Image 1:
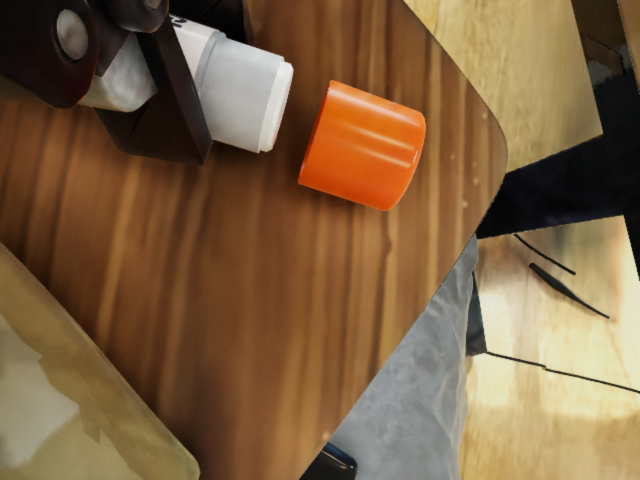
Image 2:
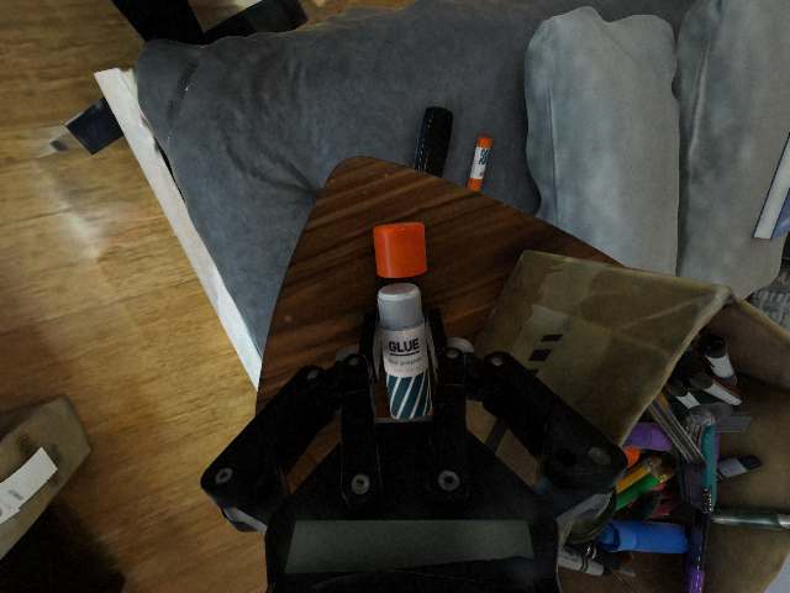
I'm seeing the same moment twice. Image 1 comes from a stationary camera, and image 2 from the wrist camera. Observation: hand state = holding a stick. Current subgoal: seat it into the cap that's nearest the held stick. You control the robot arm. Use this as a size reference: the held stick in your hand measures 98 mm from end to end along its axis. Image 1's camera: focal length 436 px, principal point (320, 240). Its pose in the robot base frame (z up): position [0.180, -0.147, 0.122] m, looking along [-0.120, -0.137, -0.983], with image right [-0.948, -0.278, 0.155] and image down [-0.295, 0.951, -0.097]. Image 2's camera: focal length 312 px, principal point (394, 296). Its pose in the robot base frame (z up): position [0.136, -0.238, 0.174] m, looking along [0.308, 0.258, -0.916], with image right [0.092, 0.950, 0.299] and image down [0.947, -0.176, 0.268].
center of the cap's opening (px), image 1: (313, 133)
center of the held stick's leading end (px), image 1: (282, 110)
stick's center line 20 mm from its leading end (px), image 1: (206, 86)
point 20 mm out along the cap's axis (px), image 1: (238, 107)
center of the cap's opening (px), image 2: (402, 271)
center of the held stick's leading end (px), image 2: (398, 288)
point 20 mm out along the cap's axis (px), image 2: (405, 305)
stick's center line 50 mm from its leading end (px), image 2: (406, 366)
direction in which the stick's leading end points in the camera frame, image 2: [-0.11, -0.94, -0.32]
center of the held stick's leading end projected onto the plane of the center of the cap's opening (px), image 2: (396, 272)
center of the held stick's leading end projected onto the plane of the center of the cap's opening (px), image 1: (316, 122)
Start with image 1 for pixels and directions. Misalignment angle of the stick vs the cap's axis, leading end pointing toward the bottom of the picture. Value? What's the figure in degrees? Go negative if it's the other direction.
-1
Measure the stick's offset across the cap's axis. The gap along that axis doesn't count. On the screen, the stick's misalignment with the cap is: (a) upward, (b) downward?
(a) upward
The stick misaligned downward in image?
No
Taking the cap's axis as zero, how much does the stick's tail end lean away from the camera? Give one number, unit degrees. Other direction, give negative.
0
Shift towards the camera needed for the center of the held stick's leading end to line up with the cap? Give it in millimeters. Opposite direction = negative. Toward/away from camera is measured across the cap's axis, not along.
+1.5
